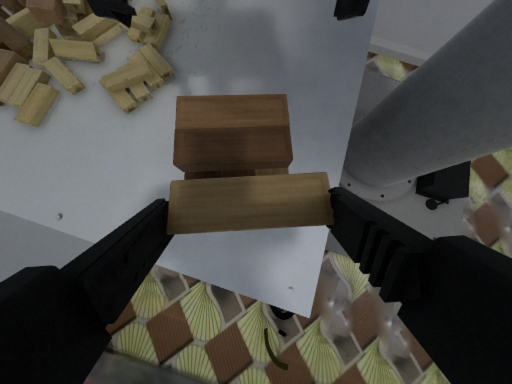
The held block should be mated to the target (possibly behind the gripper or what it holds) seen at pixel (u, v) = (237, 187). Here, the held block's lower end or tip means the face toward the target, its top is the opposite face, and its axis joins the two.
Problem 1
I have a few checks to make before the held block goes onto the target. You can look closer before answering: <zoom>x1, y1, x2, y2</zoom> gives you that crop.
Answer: <zoom>140, 120, 340, 320</zoom>
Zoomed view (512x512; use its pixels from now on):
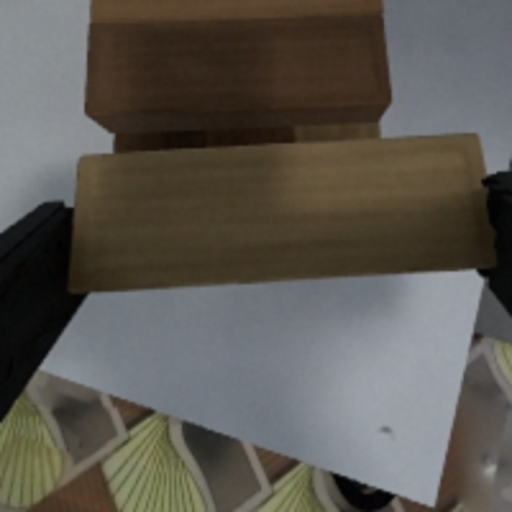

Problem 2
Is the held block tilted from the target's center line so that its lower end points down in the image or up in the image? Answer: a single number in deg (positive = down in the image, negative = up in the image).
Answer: +4

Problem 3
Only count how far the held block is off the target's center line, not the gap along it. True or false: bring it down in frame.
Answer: False

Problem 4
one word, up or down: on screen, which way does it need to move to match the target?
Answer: up

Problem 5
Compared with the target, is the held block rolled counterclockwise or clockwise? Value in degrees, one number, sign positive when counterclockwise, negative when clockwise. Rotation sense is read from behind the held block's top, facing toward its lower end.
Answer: +1

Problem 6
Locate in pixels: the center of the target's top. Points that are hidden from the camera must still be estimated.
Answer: [249, 172]

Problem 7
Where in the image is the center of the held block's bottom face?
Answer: [285, 221]

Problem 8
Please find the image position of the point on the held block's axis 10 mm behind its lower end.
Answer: [284, 211]

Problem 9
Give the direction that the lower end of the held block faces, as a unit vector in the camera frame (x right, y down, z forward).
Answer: [0.00, 0.26, 0.97]

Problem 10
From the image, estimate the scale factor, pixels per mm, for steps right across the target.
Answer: 4.2

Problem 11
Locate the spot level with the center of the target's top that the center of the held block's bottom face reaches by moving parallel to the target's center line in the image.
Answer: [285, 229]

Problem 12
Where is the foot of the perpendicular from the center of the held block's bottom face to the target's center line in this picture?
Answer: [241, 150]
